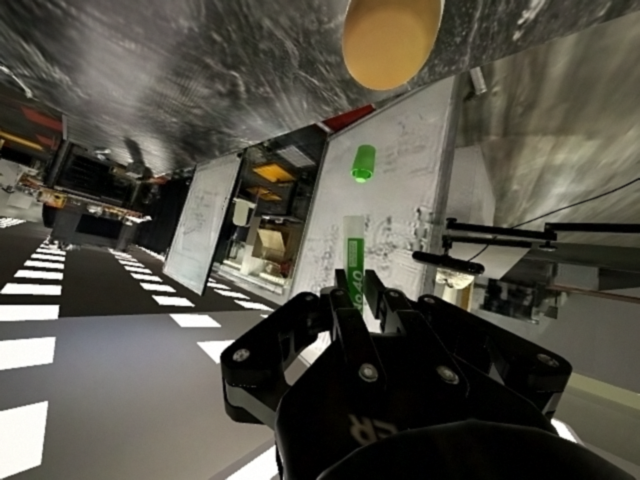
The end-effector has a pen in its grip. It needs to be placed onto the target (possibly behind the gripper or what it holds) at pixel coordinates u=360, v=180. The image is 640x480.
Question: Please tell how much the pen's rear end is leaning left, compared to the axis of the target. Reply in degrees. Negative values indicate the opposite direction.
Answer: -11
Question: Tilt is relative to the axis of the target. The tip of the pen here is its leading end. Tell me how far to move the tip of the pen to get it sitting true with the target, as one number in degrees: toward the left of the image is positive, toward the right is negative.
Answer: -11°
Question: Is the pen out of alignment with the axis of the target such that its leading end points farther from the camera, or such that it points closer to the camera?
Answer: Closer
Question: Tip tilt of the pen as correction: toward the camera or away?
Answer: As correction, the tip should be tilted 5° away from the camera.
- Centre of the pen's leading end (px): (353,217)
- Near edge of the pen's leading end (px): (354,215)
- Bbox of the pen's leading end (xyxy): [342, 215, 365, 218]
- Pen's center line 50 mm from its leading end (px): (353,277)
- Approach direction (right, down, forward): [0.22, -0.97, 0.13]
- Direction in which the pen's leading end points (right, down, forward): [0.02, -1.00, 0.06]
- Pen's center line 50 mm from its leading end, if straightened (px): (341,275)
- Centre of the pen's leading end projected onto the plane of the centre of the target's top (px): (361,181)
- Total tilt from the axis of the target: 12°
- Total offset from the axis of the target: 2.6 mm
